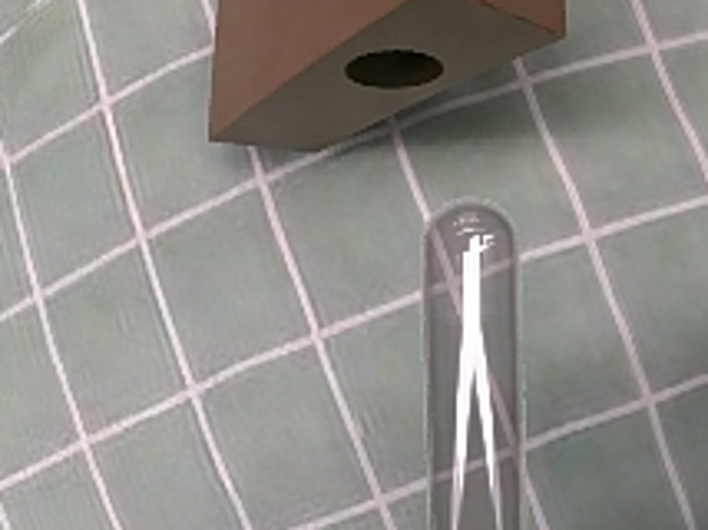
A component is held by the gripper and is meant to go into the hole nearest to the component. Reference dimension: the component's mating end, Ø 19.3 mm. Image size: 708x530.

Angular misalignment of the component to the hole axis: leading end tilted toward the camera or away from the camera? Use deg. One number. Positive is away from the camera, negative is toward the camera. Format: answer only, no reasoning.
0
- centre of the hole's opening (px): (394, 70)
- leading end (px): (469, 198)
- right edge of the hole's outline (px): (444, 69)
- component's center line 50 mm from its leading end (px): (475, 453)
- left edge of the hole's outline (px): (344, 73)
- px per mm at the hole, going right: 5.0
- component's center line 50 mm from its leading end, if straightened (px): (475, 453)
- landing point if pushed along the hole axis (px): (466, 68)
